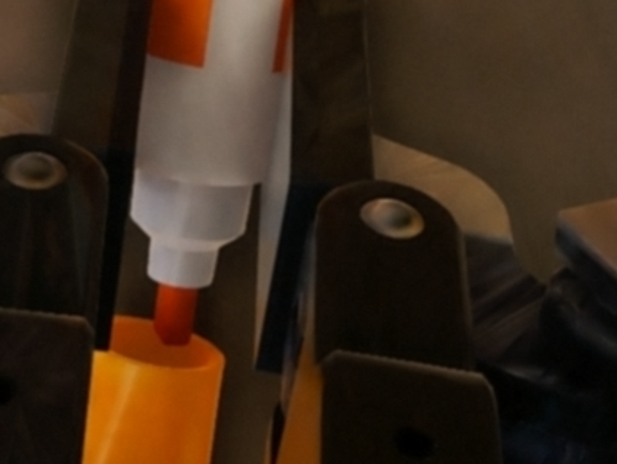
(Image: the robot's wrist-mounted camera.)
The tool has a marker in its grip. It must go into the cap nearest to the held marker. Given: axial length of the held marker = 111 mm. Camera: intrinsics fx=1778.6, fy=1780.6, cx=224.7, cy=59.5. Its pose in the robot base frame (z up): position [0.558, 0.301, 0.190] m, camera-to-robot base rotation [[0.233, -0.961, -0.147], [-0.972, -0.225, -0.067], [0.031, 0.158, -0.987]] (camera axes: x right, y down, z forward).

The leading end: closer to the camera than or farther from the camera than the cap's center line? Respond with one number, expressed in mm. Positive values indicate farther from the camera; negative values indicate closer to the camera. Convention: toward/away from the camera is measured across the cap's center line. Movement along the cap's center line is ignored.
0.6

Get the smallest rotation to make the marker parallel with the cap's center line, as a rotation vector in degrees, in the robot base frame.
[0, 3, -5]

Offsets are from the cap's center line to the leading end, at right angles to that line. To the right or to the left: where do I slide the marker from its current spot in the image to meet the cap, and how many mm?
To the left, 1.8 mm

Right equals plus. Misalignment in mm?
1.8 mm

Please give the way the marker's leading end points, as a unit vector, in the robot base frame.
[-0.99, -0.09, -0.04]

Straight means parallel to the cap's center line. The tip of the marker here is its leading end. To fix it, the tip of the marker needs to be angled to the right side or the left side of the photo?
It needs to be angled to the left side.

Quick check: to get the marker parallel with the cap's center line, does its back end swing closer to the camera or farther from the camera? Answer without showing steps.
farther

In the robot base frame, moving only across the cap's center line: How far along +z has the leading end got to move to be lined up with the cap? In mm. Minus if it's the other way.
0.5

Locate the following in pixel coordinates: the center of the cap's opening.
(152,342)

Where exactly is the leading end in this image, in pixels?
(170,339)

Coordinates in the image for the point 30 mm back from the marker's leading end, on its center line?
(210,63)

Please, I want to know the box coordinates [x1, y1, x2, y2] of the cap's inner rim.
[93, 320, 211, 366]

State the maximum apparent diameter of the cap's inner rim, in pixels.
122 px

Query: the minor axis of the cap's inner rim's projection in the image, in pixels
38 px

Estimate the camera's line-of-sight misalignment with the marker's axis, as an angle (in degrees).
70°

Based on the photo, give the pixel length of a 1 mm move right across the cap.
9.5

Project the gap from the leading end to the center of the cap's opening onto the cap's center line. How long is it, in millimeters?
0.6 mm

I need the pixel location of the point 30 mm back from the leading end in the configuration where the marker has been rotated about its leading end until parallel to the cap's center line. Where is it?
(237,66)

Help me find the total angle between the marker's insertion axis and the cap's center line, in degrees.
6°
